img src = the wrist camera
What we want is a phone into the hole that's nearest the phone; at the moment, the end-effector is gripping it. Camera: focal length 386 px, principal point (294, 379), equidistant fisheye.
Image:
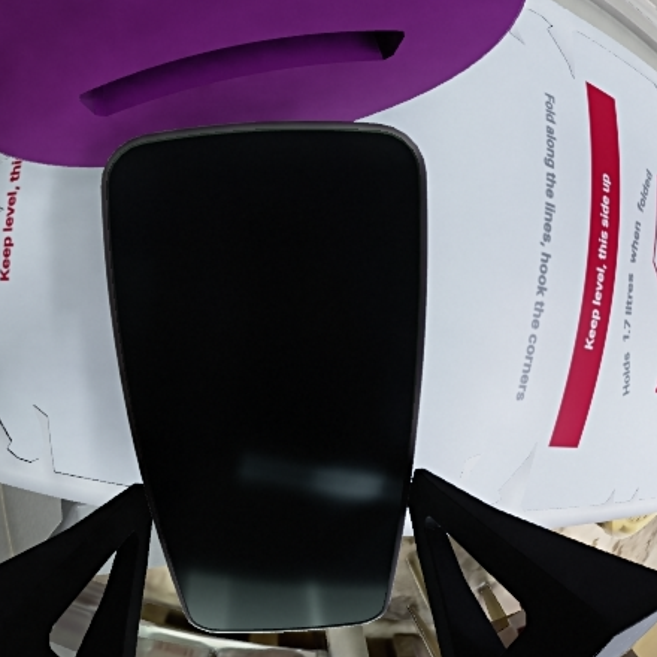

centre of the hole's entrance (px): (243, 61)
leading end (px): (261, 125)
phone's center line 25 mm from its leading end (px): (264, 222)
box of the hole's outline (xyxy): [74, 30, 408, 119]
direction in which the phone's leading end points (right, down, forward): [-0.03, -0.94, -0.33]
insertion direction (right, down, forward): [-0.22, -0.94, -0.25]
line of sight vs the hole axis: 57 degrees
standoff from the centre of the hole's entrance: 22 mm
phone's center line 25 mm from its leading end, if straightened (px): (283, 219)
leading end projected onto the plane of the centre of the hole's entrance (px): (244, 57)
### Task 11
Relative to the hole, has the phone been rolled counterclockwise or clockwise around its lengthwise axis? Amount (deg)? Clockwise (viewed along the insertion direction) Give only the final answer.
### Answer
1 degree counterclockwise
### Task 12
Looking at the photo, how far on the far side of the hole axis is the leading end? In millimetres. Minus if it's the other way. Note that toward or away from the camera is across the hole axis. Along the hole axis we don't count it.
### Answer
-2
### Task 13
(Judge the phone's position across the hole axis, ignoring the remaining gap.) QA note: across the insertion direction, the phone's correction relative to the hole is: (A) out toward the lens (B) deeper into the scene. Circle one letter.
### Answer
B
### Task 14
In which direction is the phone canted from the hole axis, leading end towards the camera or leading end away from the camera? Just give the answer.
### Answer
towards
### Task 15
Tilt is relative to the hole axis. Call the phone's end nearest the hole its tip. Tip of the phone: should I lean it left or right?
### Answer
Left.
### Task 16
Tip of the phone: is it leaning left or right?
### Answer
Right.
